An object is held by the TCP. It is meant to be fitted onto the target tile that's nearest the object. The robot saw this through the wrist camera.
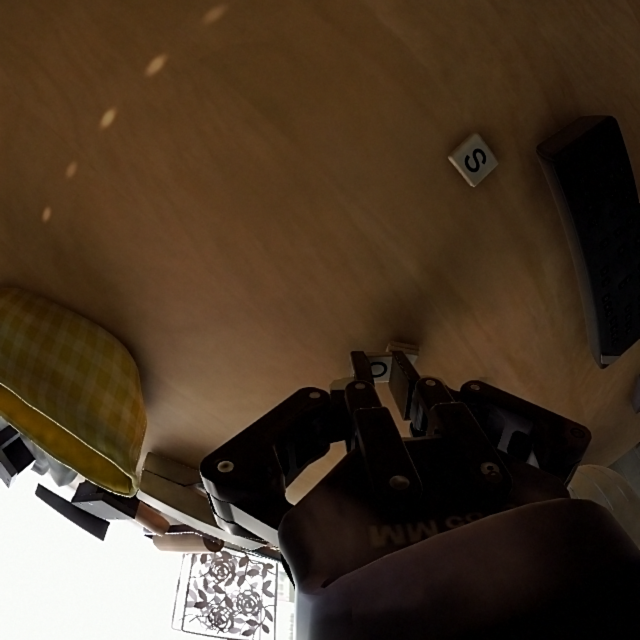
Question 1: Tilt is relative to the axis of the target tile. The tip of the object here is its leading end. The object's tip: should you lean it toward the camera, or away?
toward
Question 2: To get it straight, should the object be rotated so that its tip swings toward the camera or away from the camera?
Toward the camera
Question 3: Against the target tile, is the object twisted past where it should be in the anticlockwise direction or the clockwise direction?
anticlockwise
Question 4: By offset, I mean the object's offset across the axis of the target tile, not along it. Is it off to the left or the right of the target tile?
left
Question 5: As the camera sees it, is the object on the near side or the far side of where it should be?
the near side
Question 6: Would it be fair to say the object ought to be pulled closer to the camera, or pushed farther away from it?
pushed
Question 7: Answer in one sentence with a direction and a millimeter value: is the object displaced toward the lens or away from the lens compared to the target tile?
It is displaced 7.2 mm toward the lens.
